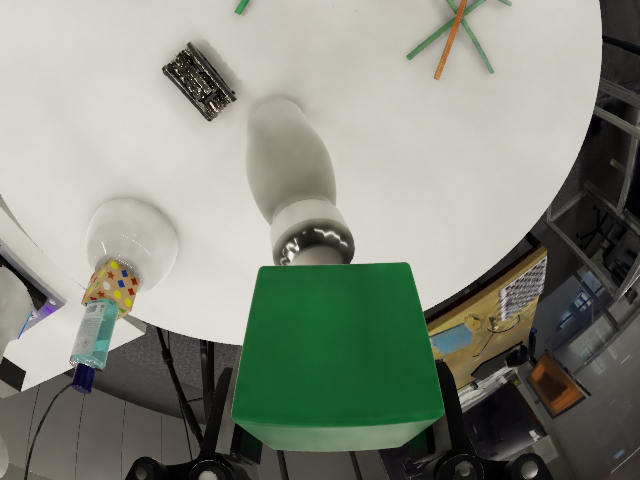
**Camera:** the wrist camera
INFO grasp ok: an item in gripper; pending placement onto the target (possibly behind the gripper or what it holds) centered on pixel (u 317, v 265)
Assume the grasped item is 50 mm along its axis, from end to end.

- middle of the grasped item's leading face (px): [334, 307]
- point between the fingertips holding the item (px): [336, 350]
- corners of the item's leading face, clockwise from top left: [258, 263], [410, 259], [389, 337], [280, 339]
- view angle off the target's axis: 46°
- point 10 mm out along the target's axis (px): [322, 280]
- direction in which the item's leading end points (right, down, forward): [0.01, -0.65, 0.76]
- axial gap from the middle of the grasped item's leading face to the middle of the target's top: 0.0350 m
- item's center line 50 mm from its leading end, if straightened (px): [376, 435]
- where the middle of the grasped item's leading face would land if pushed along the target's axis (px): [316, 248]

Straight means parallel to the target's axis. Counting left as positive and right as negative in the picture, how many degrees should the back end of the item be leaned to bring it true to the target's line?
-13°

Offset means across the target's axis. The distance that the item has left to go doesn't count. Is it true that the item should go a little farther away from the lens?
Yes

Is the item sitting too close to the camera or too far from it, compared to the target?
Too close
